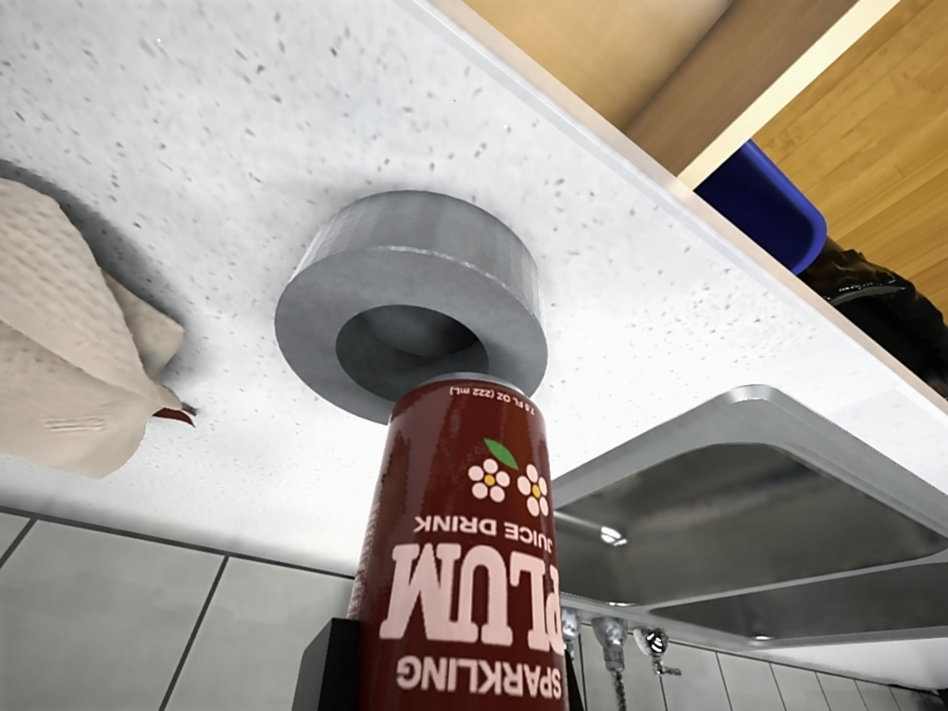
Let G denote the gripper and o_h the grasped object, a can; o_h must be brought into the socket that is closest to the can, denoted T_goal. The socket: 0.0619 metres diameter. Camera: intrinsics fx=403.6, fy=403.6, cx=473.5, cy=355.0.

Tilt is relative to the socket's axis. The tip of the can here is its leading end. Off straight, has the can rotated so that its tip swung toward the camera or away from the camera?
Toward the camera

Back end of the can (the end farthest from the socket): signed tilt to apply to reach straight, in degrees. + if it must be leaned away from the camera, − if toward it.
-2°

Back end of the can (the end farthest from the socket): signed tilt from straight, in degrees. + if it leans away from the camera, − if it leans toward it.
2°

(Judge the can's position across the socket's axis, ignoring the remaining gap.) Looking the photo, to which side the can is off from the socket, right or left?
Right
